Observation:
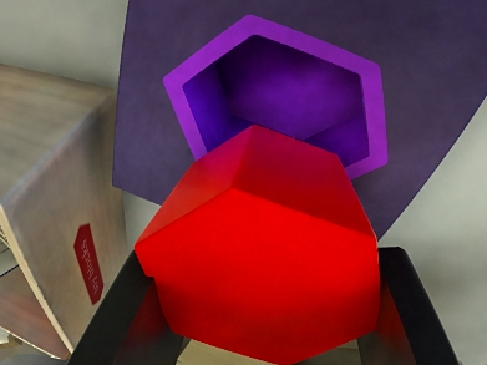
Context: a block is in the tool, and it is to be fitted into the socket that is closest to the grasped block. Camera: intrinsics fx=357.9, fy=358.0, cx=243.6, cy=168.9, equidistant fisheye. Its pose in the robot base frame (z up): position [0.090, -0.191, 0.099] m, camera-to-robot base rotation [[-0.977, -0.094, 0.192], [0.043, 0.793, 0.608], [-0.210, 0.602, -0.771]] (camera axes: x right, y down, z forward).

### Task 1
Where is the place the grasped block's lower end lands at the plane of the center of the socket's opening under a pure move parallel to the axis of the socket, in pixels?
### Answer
(274, 178)
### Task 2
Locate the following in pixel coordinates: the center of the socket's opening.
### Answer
(277, 120)
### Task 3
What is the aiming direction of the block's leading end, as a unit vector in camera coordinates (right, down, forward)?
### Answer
[0.10, -0.33, 0.94]
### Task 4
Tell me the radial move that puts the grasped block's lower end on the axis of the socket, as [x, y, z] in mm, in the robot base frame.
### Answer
[-0.5, -17.5, 0.0]
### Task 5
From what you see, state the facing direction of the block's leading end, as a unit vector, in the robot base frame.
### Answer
[0.12, 0.31, -0.94]
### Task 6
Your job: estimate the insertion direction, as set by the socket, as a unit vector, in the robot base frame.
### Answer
[0.00, 0.00, -1.00]
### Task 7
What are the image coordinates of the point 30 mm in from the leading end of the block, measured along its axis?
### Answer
(266, 260)
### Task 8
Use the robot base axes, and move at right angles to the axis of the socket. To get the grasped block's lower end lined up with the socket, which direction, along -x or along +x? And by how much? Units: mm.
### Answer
-x, 0.5 mm
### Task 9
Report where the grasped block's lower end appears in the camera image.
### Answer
(271, 192)
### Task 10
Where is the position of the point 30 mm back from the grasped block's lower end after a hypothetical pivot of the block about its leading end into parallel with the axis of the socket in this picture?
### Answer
(247, 294)
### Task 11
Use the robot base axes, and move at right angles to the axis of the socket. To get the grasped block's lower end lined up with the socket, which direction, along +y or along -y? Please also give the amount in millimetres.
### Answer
-y, 17.5 mm
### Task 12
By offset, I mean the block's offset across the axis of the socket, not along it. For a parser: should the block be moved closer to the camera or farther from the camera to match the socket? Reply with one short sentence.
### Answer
It should be moved closer to the camera.
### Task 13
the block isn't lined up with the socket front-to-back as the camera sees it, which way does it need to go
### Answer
forward, toward the camera
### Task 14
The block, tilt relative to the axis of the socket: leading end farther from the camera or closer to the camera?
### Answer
farther
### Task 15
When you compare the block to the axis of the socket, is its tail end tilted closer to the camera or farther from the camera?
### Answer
closer
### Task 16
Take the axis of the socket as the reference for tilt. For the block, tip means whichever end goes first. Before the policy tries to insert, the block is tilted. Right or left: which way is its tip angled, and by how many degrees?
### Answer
Left, 3.1 degrees
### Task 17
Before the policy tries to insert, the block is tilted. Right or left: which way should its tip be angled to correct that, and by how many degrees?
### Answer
Right, 3.1 degrees
